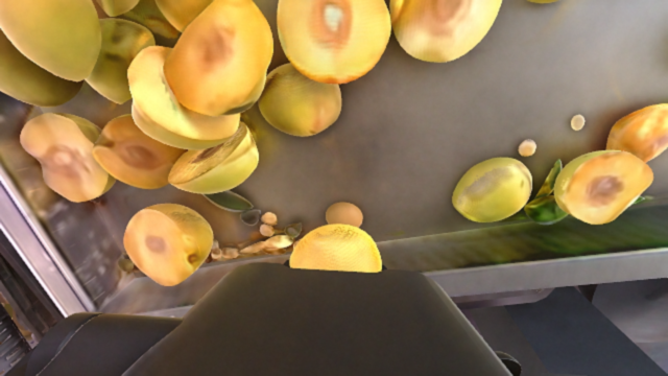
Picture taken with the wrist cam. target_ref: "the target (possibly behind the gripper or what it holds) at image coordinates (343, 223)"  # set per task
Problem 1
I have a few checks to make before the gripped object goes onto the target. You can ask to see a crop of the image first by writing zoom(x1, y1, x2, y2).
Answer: zoom(220, 176, 420, 376)
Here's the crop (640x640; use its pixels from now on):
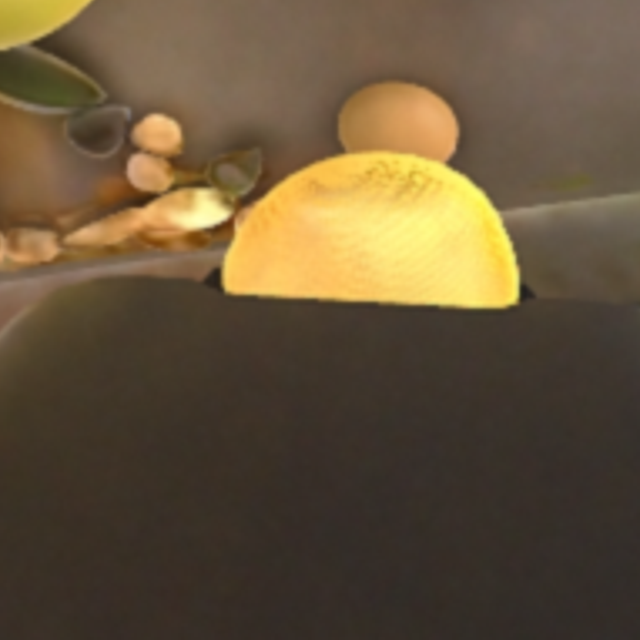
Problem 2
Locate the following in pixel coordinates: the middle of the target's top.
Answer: x=397, y=150
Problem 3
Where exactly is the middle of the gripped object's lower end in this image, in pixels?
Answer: x=375, y=300
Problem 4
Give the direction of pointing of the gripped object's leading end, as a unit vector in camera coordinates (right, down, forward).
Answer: [0.04, -0.30, 0.95]
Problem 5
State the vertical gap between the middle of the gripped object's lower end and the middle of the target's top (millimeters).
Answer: 70 mm
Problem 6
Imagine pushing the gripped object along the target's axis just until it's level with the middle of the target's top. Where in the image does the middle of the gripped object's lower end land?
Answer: x=387, y=123
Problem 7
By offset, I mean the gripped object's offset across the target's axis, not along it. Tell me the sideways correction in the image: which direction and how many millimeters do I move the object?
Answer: Right, 3 mm
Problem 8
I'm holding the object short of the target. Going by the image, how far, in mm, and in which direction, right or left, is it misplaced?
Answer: 3 mm, left
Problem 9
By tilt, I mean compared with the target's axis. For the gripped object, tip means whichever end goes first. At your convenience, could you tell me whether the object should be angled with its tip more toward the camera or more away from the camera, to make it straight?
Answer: Toward
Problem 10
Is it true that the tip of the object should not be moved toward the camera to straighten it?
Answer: No
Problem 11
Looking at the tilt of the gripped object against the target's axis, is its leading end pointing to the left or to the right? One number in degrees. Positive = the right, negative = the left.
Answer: -1
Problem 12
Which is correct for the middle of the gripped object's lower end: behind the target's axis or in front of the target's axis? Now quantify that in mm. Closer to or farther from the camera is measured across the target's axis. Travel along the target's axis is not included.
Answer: In front, 8 mm
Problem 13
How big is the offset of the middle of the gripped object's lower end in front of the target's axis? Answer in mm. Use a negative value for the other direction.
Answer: 8
